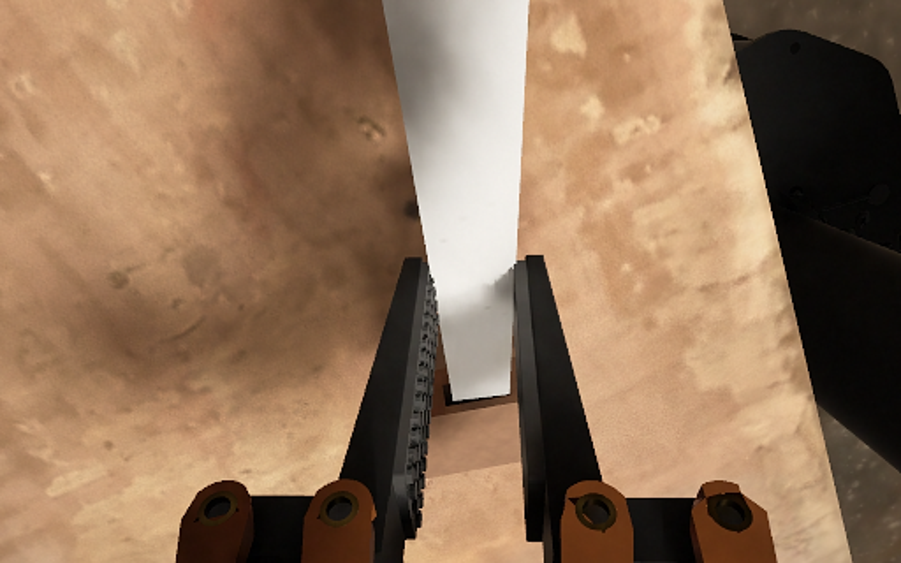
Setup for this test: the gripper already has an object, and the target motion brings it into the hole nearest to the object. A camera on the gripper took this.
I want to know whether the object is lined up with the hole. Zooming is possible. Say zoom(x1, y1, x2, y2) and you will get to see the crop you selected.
zoom(380, 190, 640, 450)
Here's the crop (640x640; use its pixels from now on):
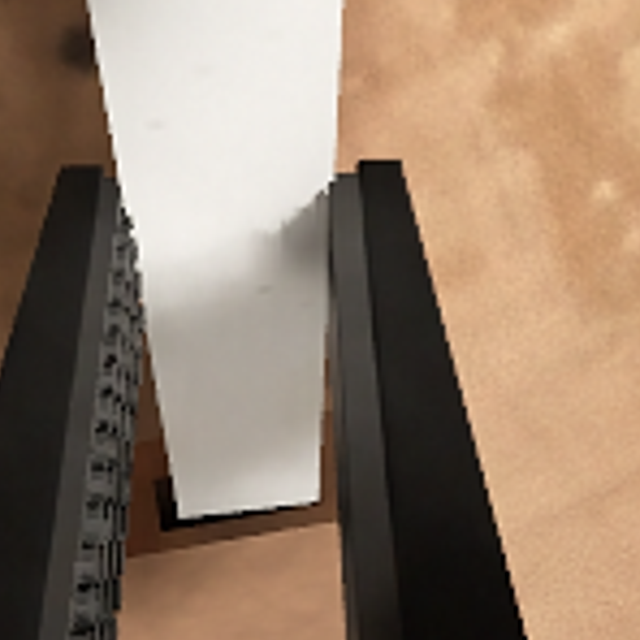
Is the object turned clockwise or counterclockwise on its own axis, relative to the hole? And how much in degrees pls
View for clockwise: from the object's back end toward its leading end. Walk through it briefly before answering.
Across its leading end, its midline runs from (177, 499) to (314, 483)
Matched to the hole, that would run from (178, 503) to (313, 479)
So it's rolled about 4° clockwise
Final answer: Clockwise, 4 deg
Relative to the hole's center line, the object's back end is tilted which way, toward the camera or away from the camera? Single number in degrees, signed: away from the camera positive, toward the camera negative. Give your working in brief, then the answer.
Leading end at (246, 491)
50 mm back along its center line: (236, 342)
If it were straight, that would be at (225, 266)
The difference has a component of 69.3 px toward the camera
At about 5.94 px/mm, that's 69.3 / 5.94 = 11.7 mm
Its back end leans asin(11.7 / 50) = 14° that way, so its leading end points away from the camera
Final answer: -14
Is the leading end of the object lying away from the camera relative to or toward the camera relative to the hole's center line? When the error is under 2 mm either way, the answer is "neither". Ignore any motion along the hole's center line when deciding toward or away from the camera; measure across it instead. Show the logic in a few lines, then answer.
Leading end at (246, 491), hole at (236, 491)
Gap along the axis ≈ 3.9 mm
Pushed straight in, it lands at (247, 506)
Its miss has a component of 15.4 px toward the camera
Scale that way ≈ 5.43 px/mm
Offset = 15.4 / 5.43 = 2.8 mm
Final answer: Toward
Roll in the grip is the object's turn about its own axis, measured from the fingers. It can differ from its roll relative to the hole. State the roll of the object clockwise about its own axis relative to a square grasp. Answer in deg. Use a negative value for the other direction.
-7
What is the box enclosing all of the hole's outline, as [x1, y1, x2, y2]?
[152, 452, 322, 532]
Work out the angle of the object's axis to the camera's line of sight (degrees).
21 deg
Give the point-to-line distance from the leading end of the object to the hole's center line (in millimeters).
3.2 mm
